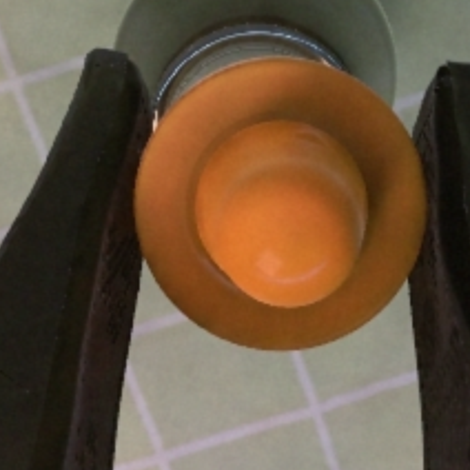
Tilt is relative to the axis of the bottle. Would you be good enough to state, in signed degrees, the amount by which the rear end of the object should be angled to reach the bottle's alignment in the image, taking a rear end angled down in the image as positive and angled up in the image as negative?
+11°

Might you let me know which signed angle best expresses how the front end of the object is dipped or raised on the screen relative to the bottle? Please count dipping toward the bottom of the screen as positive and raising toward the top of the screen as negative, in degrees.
+11°

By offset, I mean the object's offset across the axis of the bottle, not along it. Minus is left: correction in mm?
-2.1 mm

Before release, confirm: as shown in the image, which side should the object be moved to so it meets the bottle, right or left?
Left

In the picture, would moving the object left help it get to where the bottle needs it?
Yes
